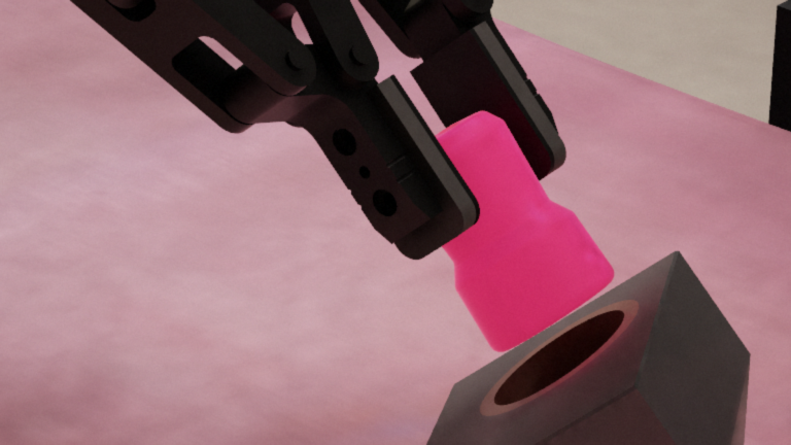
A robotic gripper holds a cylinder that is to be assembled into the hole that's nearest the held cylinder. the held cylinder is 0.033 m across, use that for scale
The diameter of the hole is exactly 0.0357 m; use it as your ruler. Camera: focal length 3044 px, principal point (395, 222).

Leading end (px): (557, 316)
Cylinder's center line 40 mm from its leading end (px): (460, 168)
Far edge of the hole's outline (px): (549, 343)
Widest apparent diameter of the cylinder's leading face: 144 px
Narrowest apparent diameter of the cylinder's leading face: 9 px
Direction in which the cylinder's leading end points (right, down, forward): [0.55, 0.84, 0.01]
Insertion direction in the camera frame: [0.57, 0.80, 0.16]
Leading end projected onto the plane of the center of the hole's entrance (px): (577, 345)
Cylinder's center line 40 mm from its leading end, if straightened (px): (457, 173)
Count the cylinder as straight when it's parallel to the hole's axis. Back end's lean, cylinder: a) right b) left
a
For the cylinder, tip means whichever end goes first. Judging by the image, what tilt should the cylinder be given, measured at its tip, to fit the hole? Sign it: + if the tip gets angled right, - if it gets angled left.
2°
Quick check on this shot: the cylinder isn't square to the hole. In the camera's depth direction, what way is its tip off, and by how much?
Toward the camera, 9°
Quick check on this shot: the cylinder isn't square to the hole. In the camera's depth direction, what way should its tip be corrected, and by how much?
Away from the camera, 9°
